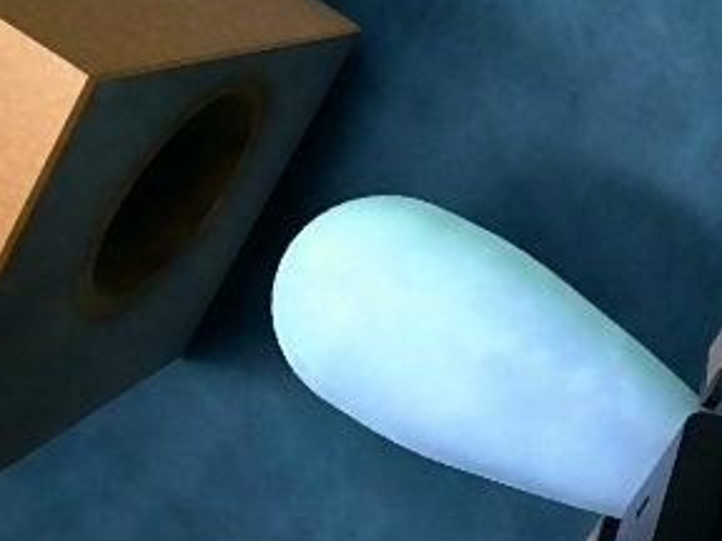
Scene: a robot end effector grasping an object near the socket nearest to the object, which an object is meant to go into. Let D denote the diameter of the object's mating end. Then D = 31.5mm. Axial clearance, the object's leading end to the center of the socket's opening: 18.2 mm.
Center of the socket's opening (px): (177, 195)
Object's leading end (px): (288, 250)
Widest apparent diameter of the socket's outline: 249 px
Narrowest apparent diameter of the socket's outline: 77 px
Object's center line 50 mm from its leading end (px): (604, 423)
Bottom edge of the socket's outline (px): (103, 297)
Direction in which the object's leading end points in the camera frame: [-0.86, -0.49, -0.12]
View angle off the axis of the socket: 73°
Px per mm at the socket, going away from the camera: 2.2
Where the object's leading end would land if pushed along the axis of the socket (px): (176, 178)
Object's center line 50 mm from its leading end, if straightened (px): (595, 448)
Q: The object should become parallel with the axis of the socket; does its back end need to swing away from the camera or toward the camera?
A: Toward
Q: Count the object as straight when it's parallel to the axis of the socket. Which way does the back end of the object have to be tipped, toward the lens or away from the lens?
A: Toward the lens
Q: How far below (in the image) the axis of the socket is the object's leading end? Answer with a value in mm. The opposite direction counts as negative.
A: -1.8
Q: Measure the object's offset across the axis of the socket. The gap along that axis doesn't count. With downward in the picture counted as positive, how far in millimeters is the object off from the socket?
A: -1.8 mm
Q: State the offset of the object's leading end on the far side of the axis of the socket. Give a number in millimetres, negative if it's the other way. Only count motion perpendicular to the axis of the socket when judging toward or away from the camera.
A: -4.5
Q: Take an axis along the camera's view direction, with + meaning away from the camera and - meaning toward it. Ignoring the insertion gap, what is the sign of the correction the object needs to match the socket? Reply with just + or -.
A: +
